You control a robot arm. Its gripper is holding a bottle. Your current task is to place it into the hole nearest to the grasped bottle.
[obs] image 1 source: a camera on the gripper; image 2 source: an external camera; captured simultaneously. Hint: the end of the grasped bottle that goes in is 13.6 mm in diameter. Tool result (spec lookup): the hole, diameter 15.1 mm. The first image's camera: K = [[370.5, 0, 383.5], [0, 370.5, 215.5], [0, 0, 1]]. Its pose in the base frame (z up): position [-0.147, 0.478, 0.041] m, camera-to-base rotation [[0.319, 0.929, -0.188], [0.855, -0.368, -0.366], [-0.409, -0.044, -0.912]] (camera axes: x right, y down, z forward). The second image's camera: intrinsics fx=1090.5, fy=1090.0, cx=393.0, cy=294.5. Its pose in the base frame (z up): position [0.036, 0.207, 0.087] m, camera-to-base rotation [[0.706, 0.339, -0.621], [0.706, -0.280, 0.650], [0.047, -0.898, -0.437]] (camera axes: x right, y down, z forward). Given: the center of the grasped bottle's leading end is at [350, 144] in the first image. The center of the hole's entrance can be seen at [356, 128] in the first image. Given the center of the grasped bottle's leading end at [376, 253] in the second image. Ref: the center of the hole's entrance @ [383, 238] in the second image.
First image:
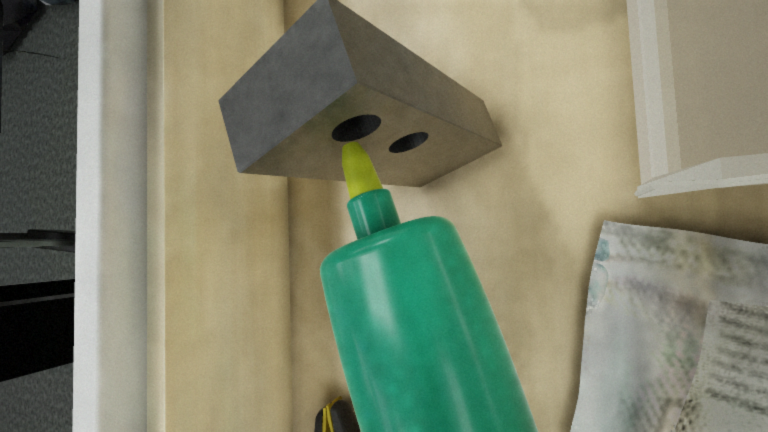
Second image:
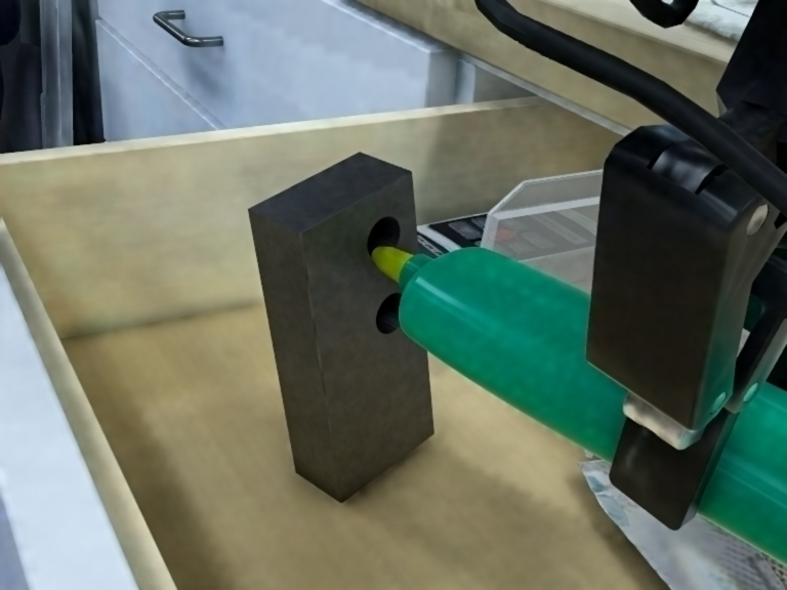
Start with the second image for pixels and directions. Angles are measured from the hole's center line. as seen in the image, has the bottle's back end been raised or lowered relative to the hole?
it's been lowered.
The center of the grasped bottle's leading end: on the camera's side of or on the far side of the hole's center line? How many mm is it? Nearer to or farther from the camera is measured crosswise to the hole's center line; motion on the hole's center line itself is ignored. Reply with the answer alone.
2.5 mm to the camera's side
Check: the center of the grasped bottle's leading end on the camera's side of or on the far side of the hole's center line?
Camera's side
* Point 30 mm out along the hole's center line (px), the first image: [389, 225]
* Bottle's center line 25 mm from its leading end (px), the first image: [376, 222]
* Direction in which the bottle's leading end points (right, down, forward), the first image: [-0.32, -0.94, 0.14]
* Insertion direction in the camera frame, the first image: [-0.32, -0.93, 0.19]
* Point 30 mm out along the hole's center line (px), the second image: [451, 268]
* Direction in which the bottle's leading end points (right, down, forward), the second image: [-0.69, -0.39, 0.62]
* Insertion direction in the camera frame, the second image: [-0.71, -0.34, 0.62]
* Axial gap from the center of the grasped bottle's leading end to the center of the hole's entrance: 2.0 mm
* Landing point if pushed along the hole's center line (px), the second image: [372, 251]
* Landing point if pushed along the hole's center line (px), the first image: [348, 139]
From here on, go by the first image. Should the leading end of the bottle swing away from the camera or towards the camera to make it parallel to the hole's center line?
Away
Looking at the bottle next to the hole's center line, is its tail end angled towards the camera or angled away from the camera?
Away
